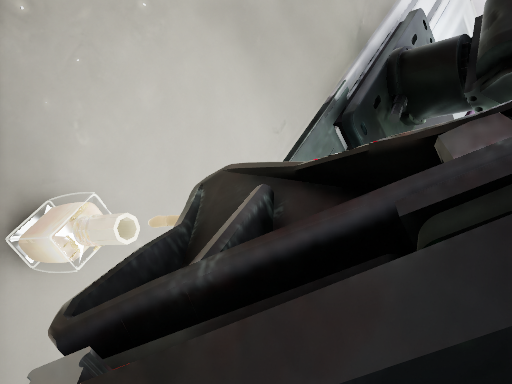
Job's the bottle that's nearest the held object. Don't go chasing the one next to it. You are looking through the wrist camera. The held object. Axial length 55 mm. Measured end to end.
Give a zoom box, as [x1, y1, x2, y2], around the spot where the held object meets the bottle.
[70, 150, 210, 290]
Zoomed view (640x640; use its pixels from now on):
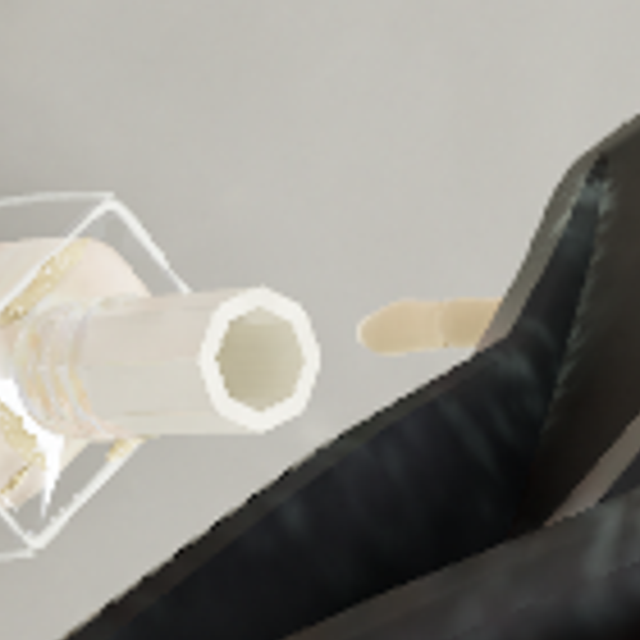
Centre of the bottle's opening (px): (260, 359)
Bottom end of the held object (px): (369, 329)
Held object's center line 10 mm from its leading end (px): (455, 323)
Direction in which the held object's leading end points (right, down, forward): [-0.73, 0.08, 0.68]
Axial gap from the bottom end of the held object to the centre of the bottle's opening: 18.1 mm
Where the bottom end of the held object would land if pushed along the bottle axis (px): (221, 339)
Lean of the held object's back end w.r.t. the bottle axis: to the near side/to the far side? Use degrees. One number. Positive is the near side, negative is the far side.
2
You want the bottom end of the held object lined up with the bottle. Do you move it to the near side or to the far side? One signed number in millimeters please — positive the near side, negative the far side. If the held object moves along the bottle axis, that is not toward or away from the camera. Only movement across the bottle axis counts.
-3.5
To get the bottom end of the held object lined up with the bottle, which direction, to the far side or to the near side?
Far side
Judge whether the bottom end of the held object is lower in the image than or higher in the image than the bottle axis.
Higher
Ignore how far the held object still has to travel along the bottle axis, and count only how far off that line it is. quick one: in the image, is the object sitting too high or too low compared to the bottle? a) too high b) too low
a
